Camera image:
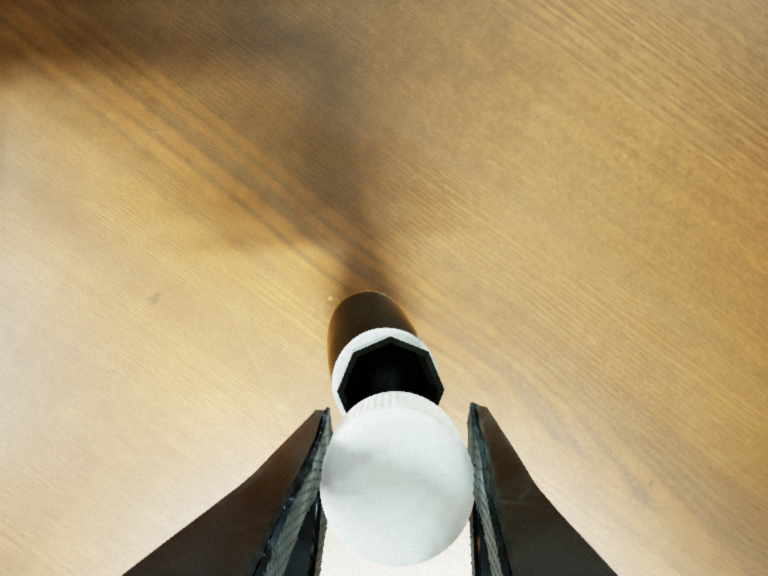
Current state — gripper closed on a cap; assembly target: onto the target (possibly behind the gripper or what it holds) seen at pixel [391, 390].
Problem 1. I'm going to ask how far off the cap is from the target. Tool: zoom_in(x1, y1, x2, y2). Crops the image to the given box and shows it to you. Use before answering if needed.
zoom_in(250, 216, 610, 576)
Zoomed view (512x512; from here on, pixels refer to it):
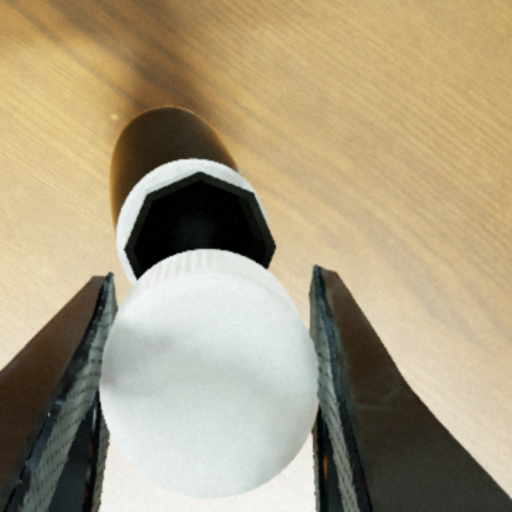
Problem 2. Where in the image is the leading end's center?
(207, 347)
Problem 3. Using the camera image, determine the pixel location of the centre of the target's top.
(201, 248)
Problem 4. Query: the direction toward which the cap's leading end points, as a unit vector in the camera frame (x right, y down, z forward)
[0.01, 0.09, 1.00]
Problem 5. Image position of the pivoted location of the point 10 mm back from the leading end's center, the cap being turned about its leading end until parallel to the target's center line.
(215, 369)
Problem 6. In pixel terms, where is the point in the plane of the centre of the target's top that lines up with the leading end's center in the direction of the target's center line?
(205, 340)
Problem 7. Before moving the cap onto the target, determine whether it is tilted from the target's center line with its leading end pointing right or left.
Right
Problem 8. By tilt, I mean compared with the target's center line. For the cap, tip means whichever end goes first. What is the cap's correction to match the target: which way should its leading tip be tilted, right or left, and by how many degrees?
Left, 5 degrees
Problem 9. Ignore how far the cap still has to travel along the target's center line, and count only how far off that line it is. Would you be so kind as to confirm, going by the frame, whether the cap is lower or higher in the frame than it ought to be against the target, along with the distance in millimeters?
Lower, 15 mm
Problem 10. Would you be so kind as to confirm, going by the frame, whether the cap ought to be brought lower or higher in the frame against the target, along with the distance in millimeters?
Higher, 15 mm
